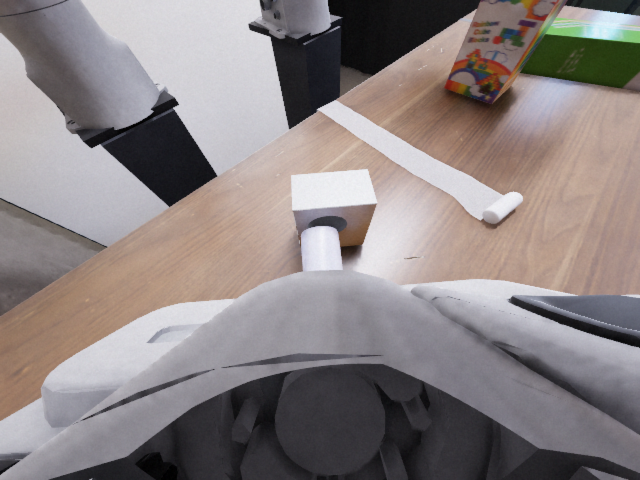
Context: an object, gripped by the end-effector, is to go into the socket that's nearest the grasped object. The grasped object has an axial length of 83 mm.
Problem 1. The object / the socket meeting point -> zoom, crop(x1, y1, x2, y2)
crop(280, 210, 380, 310)
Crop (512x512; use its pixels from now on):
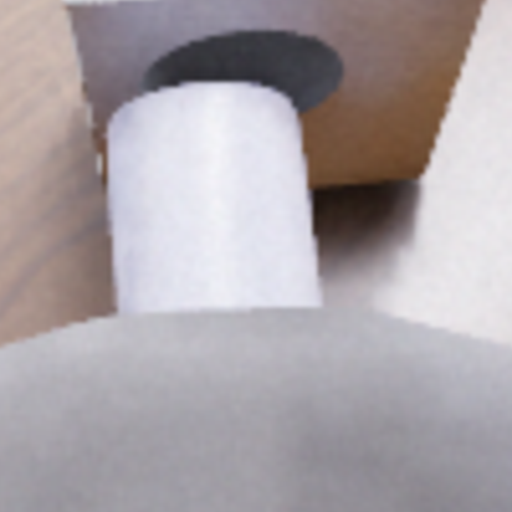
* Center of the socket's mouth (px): [242, 83]
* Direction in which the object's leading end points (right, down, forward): [-0.09, -0.90, 0.42]
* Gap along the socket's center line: 4.2 mm
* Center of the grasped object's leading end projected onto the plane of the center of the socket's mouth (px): [199, 99]

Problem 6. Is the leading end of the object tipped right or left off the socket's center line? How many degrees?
Right, 1°

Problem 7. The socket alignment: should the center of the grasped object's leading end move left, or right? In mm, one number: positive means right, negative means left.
8.2

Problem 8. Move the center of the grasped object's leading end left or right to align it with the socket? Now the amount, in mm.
Right, 8.2 mm

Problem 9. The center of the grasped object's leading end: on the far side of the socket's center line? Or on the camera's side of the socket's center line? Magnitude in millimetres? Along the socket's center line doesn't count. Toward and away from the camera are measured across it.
Far side, 3.9 mm

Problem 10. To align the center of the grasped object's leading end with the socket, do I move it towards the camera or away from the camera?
Towards

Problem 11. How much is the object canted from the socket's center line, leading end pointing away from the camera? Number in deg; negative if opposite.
-5

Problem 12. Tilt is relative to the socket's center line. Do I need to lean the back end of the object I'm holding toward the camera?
Yes.
